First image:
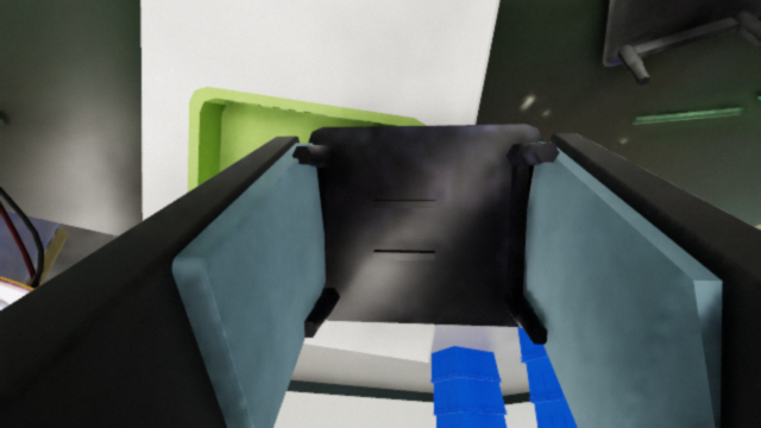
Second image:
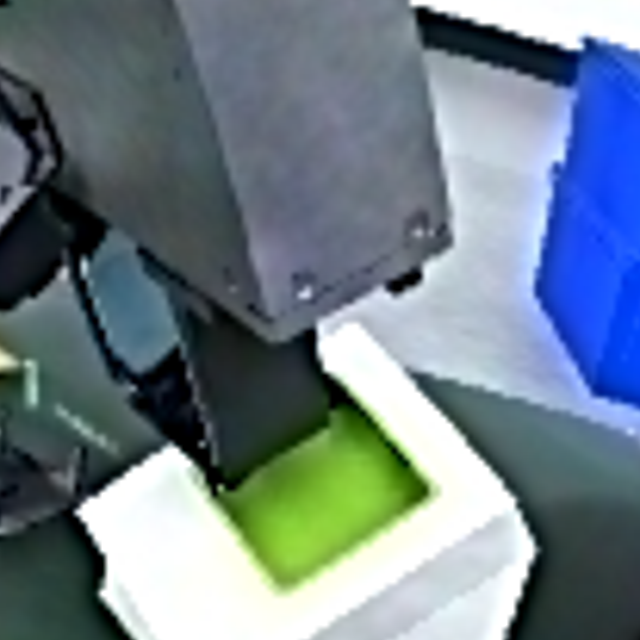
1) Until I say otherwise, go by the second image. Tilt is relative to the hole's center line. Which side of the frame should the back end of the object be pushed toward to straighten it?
Right
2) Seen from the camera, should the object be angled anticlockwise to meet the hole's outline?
No
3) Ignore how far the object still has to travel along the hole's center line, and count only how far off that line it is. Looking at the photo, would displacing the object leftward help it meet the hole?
No
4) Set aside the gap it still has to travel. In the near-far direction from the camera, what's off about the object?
It's too far from the camera.
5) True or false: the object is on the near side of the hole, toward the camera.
False
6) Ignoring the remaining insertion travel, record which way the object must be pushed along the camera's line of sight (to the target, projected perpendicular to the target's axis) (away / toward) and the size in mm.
Toward, 26.9 mm
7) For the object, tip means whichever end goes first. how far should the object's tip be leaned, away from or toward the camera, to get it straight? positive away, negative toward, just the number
-4°
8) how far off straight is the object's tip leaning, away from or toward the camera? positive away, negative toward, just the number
+4°
